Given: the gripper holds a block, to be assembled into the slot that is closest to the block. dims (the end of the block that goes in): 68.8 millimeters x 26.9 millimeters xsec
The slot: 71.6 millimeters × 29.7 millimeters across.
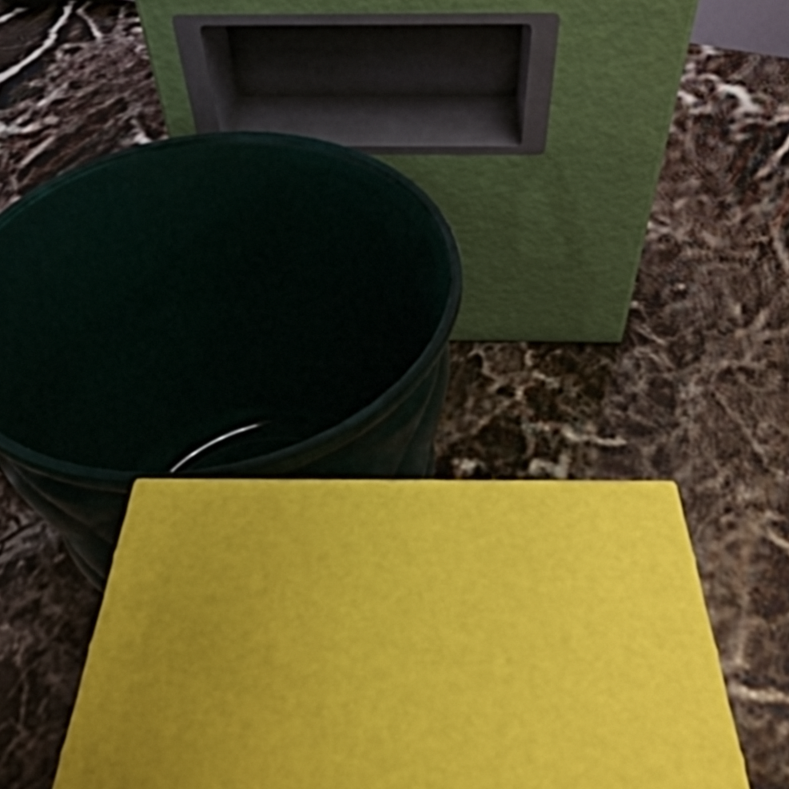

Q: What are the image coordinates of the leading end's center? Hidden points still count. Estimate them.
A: (404, 534)
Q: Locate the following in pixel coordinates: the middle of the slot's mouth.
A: (367, 88)
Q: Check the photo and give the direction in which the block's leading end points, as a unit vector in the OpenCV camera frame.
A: [0.01, -0.74, 0.67]
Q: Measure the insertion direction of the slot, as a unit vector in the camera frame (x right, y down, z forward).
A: [0.04, -0.74, 0.67]
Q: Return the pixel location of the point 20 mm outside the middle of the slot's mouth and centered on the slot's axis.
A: (361, 137)
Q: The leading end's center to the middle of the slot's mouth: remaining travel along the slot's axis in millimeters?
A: 118.6 mm
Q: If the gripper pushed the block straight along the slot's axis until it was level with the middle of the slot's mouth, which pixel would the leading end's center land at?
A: (424, 90)
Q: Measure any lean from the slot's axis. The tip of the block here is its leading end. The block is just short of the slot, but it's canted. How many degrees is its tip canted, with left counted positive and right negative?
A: +1.6°
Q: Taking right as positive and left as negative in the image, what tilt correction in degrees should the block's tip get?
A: 1.6°
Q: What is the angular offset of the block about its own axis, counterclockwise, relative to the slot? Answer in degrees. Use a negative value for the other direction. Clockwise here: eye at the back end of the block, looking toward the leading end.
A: -0.9
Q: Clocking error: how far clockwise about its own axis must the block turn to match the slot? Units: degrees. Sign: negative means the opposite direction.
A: -0.9
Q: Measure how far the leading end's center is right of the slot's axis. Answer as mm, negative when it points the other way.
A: +12.9
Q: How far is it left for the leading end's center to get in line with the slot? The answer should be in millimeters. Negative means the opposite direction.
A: +12.9
